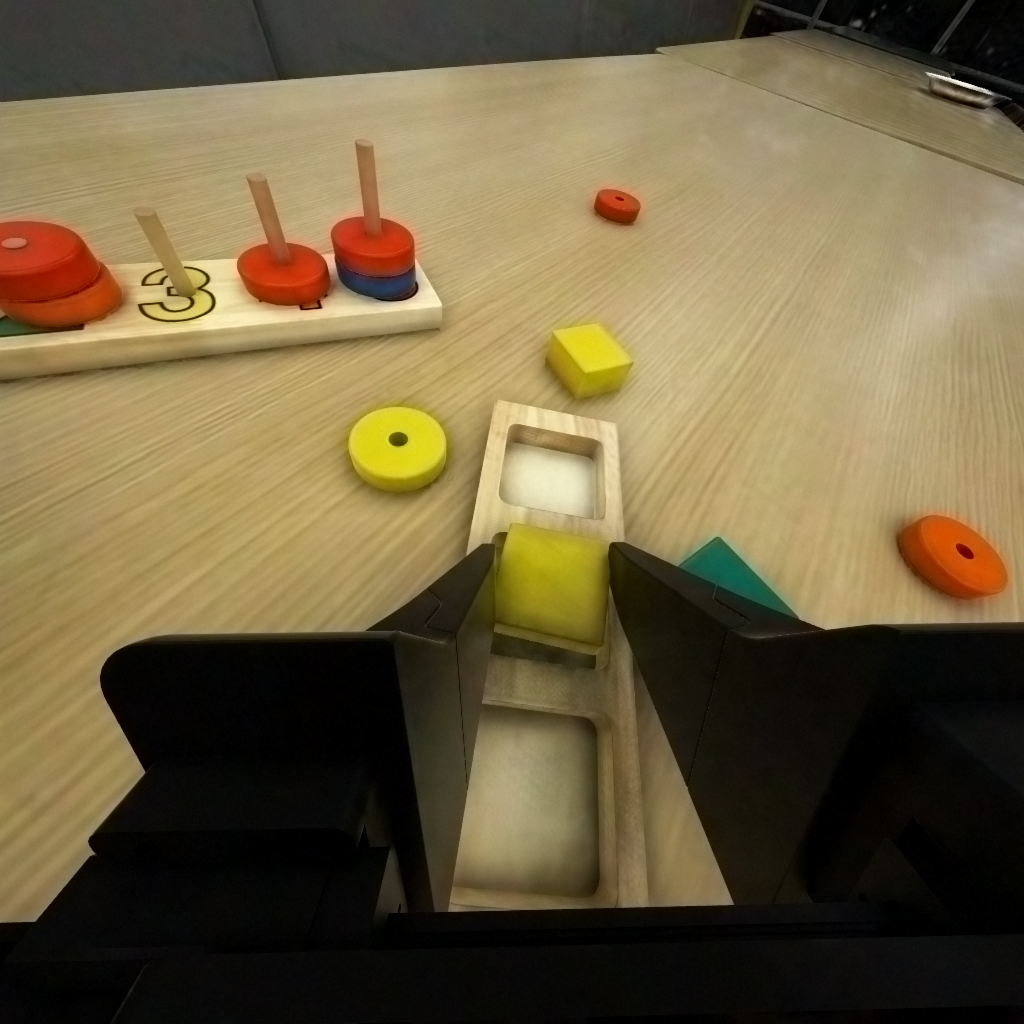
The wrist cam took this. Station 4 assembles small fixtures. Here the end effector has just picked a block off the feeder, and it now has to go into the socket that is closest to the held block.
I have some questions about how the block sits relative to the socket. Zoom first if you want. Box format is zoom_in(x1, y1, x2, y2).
zoom_in(390, 450, 660, 720)
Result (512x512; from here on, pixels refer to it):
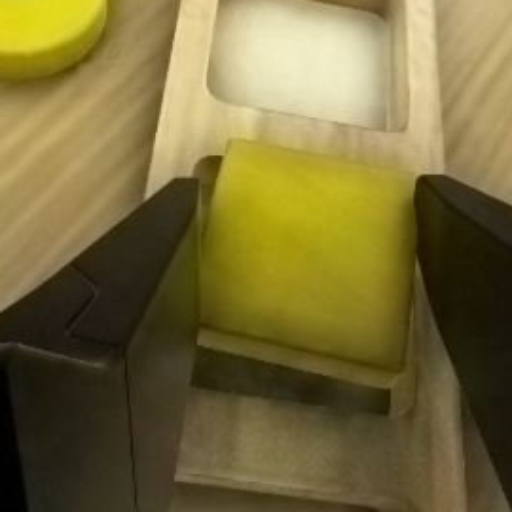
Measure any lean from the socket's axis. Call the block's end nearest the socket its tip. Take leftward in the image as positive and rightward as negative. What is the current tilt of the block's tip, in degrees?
-8.8°
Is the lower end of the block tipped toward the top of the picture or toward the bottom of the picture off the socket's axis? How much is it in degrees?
2.0° down
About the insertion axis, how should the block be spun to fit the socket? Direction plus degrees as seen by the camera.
CCW 7.1°
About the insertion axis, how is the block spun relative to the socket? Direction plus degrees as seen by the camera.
CW 7.1°
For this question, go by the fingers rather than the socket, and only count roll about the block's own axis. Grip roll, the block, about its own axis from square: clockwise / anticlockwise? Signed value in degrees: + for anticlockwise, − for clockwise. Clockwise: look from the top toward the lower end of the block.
-14.0
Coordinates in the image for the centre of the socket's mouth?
[298, 275]
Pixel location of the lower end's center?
[302, 269]
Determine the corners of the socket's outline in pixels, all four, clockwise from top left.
[194, 150], [411, 188], [418, 421], [158, 382]
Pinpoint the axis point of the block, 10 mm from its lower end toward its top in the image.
[308, 244]
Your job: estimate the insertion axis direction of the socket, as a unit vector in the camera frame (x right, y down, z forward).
[-0.16, 0.52, 0.84]
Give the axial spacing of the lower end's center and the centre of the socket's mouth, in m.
0.0031
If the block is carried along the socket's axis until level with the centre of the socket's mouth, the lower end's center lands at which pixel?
[297, 275]
